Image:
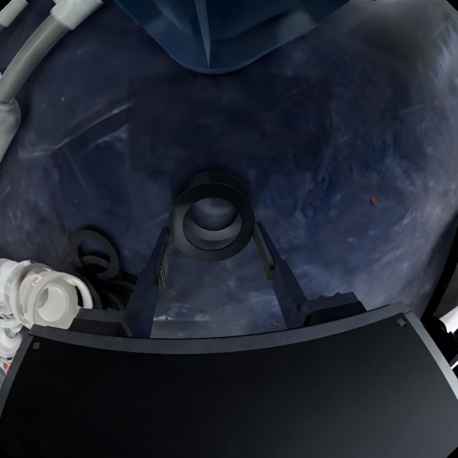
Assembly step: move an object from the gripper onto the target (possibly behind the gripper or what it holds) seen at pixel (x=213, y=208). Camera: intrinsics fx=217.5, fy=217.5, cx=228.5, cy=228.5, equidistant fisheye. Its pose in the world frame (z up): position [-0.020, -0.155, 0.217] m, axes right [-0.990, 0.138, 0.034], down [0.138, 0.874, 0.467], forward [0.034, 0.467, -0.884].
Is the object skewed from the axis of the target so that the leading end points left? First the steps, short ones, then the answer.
Leading end at x=212, y=224
10 mm back along its center line: x=212, y=230
If it were straight, that would be at x=211, y=231
The difference has a component of 1.3 px right
At about 1.41 px/mm, that's 1.3 / 1.41 = 0.9 mm
Its back end leans asin(0.9 / 10) = 5° that way, so its leading end points left
So: yes
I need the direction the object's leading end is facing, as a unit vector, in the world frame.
[0.10, 0.00, -1.00]
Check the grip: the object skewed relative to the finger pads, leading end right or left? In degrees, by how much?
Hard to tell from this view: somewhere between 39° left and 37° right. I'd look again from closer, or from another side.
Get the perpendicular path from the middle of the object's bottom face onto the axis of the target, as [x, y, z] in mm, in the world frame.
[-0.6, -1.8, 0.0]
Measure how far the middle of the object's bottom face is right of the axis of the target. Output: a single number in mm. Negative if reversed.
-0.2
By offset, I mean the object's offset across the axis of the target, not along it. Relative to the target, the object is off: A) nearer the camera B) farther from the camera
B
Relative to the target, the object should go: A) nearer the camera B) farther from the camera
A
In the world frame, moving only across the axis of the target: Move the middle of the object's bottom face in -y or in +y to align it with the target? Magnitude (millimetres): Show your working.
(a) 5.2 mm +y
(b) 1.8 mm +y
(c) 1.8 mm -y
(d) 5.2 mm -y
Move right ≈ 0.2 mm, along [-0.97, 0.24, 0.00]
Move away from the camera ≈ -1.9 mm, along [0.24, 0.97, 0.00]
y: 0.2 × 0.24 + -1.9 × 0.97 = -1.8 mm
So: c
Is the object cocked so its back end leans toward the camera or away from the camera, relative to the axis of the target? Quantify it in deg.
toward, 1°
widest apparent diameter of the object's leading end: 86 px
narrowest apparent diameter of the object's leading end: 77 px
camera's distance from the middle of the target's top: 18.7 cm
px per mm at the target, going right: 1.2
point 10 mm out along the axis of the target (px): x=213, y=213
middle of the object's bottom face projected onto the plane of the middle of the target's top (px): x=213, y=210
